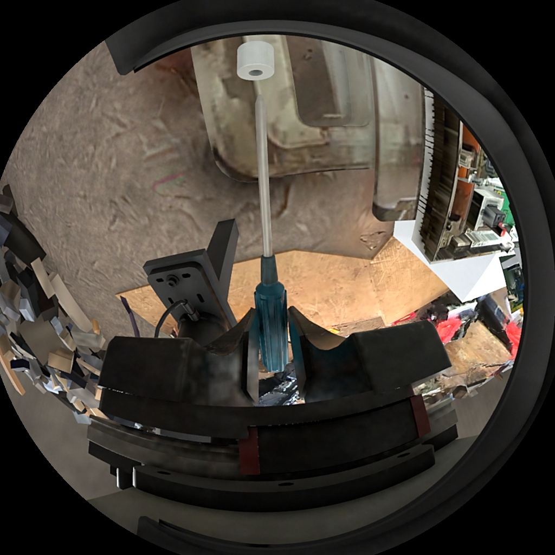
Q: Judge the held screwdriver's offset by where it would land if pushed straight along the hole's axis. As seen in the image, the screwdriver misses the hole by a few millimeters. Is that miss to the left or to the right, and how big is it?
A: To the right, 1.9 mm

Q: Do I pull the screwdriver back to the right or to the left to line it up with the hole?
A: left

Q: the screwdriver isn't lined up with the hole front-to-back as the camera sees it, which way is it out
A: back, away from the camera

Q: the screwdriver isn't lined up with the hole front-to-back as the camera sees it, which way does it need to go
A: forward, toward the camera

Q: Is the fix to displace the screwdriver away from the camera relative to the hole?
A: No
